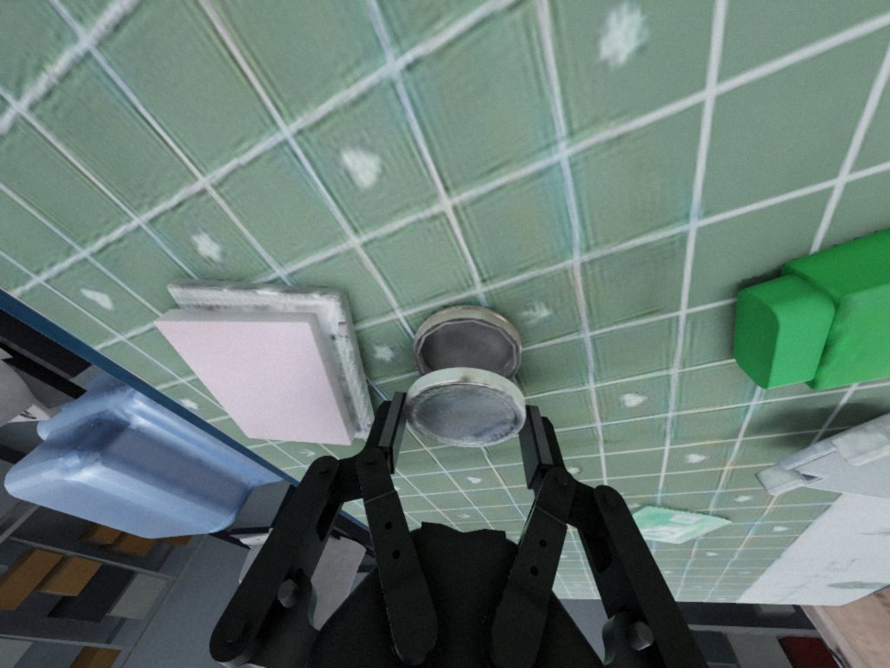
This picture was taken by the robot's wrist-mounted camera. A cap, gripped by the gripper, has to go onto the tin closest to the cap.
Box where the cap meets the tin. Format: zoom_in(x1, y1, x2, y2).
zoom_in(380, 250, 590, 460)
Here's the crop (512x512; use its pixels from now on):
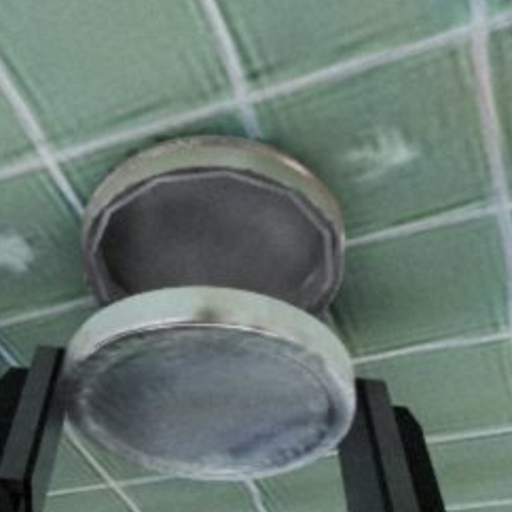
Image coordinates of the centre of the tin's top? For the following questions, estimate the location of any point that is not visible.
(210, 269)
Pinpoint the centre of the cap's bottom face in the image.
(206, 379)
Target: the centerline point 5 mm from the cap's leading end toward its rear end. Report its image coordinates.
(205, 397)
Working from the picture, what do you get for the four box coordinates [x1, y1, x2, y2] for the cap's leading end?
[65, 285, 352, 450]
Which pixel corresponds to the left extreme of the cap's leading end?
(66, 371)
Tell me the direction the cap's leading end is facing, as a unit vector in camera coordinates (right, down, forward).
[0.08, -0.68, 0.73]
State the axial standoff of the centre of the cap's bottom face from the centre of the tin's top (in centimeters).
2.11
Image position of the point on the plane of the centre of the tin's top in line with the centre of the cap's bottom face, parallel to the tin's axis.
(208, 311)
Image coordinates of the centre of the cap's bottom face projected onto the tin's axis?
(208, 337)
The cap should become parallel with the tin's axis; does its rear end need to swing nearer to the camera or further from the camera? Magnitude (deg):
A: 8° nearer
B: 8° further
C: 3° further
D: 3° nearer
D
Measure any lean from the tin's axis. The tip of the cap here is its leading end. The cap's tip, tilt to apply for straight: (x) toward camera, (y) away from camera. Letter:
y
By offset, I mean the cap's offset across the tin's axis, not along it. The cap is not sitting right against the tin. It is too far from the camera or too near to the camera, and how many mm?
Too far from the camera, by 15.1 mm.
